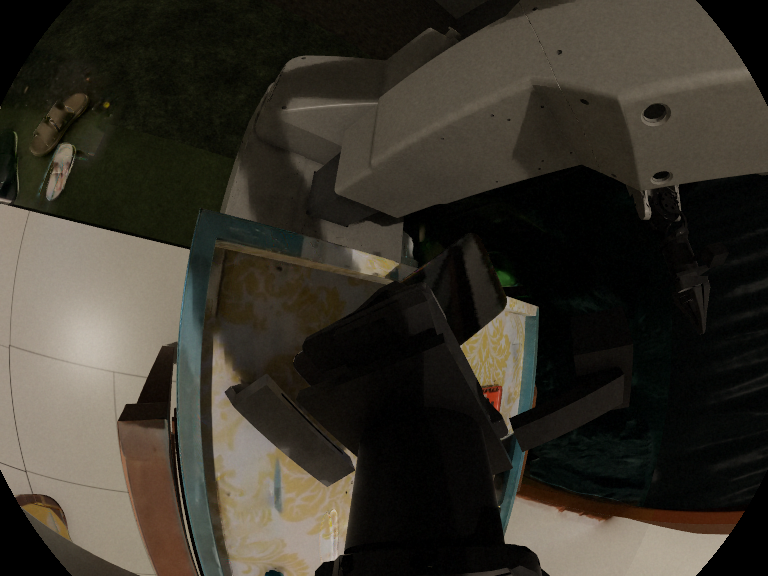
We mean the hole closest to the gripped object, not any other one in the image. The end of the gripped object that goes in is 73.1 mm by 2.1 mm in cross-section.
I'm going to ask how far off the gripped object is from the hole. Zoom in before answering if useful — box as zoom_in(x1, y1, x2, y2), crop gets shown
zoom_in(230, 140, 580, 490)
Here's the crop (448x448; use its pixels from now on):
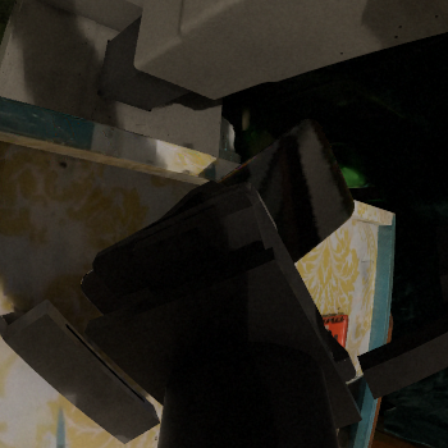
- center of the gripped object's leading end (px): (114, 327)
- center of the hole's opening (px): (107, 367)
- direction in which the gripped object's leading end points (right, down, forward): [-0.81, 0.57, -0.10]
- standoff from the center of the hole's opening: 16.8 mm
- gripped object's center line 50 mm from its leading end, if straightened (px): (185, 278)
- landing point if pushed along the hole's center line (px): (91, 342)

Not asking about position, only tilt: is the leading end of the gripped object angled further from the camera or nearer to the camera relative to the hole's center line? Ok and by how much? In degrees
further, 4°

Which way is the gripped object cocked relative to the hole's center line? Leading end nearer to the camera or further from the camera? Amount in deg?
further, 4°

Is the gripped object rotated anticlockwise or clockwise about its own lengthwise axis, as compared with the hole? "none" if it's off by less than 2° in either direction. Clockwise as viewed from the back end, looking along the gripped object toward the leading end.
none

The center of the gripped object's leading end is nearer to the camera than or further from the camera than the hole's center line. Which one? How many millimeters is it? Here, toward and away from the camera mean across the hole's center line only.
Unclear from this view: probably between 4.0 mm nearer and 8.0 mm further. I'd look again from closer, or from another side.
